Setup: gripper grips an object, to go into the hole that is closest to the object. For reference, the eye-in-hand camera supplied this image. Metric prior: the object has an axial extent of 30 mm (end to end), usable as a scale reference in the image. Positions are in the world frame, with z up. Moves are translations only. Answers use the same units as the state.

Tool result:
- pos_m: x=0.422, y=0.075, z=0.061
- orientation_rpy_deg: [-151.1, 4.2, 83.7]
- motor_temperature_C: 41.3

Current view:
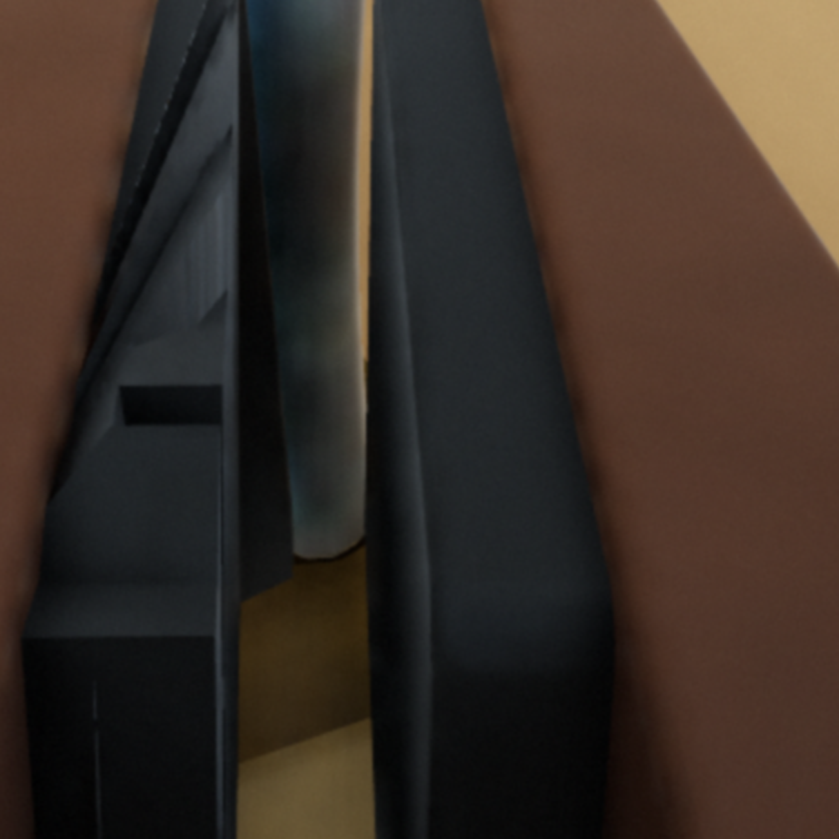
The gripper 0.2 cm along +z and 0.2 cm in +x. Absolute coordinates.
x=0.424, y=0.075, z=0.063
